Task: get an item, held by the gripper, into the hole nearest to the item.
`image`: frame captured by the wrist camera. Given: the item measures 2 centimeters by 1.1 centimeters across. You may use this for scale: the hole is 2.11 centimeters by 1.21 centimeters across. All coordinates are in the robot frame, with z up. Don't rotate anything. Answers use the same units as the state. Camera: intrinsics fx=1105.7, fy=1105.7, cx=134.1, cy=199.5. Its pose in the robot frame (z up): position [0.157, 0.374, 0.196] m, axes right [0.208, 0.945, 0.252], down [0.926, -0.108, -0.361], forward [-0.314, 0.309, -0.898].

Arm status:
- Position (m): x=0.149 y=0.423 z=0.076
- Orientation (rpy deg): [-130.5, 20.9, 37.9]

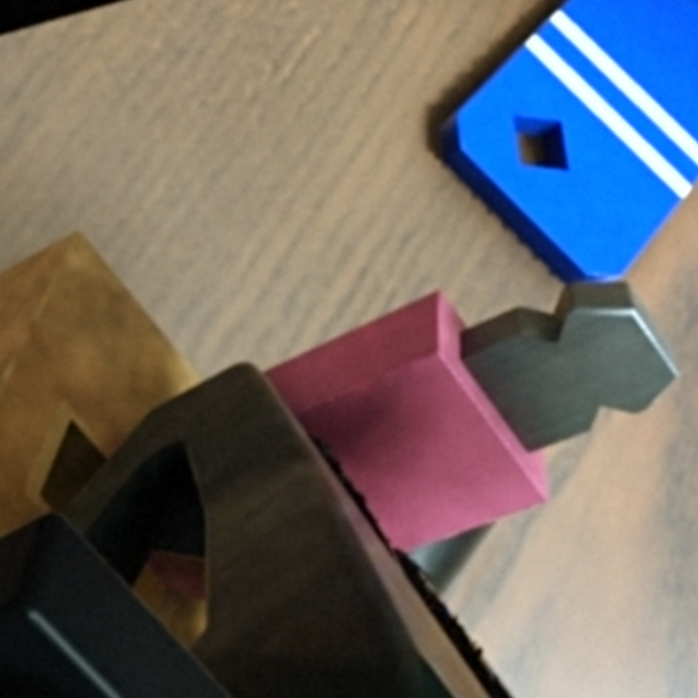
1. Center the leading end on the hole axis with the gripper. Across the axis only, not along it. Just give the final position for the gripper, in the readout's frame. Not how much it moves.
x=0.147 y=0.418 z=0.080
